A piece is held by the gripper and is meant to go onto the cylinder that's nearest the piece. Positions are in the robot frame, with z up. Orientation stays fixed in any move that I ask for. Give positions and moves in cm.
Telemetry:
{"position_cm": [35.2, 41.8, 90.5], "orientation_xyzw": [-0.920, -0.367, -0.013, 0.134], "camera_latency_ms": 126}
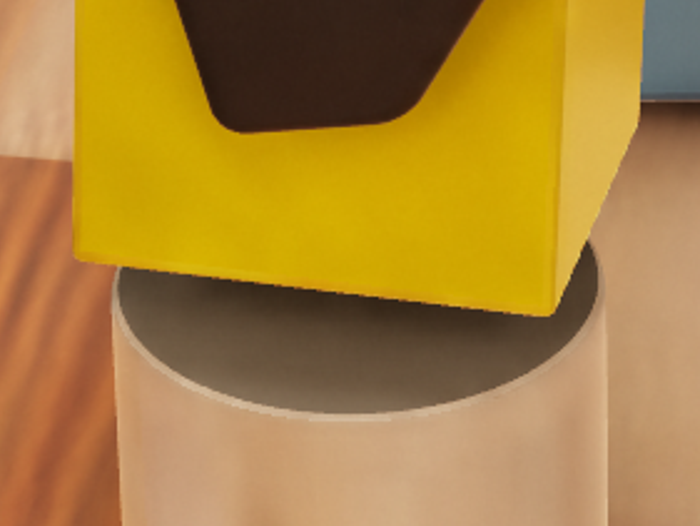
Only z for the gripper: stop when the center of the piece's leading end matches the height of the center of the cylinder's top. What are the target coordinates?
[35.2, 41.8, 89.8]
